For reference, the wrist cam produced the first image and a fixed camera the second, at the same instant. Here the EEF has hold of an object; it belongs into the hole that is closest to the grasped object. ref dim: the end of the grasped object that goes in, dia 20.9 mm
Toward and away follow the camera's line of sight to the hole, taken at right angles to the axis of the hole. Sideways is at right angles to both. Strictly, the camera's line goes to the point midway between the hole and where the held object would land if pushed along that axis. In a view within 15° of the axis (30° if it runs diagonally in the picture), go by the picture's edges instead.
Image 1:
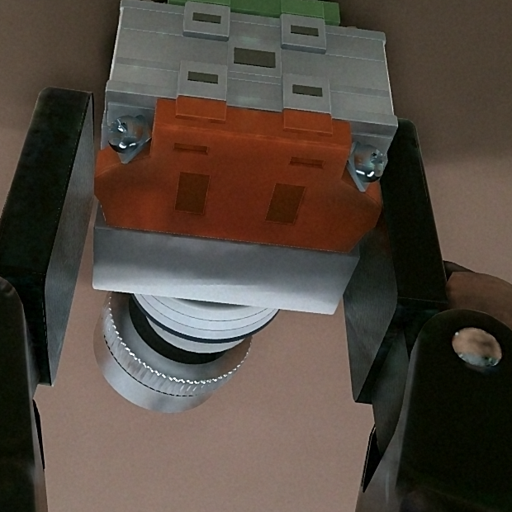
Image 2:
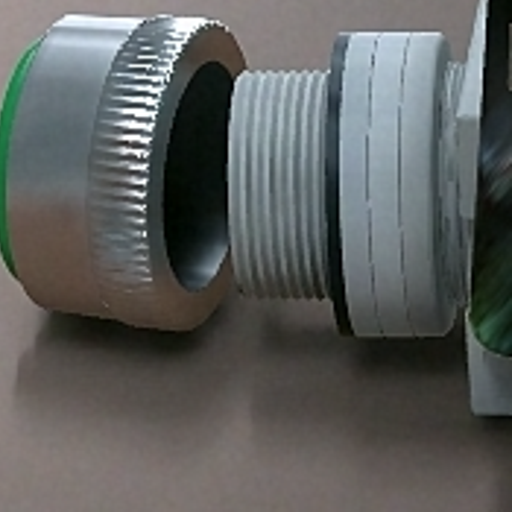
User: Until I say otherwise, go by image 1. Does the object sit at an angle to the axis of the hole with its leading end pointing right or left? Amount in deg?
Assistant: Right, 12.2°
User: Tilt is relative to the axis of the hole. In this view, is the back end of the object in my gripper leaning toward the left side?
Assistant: Yes
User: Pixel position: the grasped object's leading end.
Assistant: (200, 304)
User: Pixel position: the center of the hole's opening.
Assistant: (183, 313)
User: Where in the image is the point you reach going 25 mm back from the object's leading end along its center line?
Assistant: (220, 214)
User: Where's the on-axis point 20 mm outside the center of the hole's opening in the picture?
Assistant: (224, 251)
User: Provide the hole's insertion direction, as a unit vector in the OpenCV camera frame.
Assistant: [-0.34, 0.54, 0.77]
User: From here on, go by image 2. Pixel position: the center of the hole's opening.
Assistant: (203, 176)
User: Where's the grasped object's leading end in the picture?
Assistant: (241, 185)
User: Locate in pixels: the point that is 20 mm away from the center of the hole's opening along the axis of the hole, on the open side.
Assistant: (411, 197)
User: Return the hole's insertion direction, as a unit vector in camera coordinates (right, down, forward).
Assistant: [-0.90, -0.07, 0.42]
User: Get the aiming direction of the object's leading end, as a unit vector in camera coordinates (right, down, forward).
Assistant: [-0.98, 0.02, 0.22]
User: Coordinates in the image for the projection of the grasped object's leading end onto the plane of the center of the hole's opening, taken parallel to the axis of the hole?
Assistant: (196, 180)
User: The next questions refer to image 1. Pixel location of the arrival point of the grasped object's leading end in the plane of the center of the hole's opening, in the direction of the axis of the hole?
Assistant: (192, 317)
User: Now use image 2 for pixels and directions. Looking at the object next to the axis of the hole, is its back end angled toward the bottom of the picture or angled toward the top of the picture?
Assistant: Up
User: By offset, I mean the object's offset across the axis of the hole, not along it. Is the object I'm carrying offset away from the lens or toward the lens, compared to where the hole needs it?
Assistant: It's offset toward the lens.
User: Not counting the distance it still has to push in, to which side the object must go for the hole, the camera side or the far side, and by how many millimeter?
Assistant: To the far side, 1.7 mm.
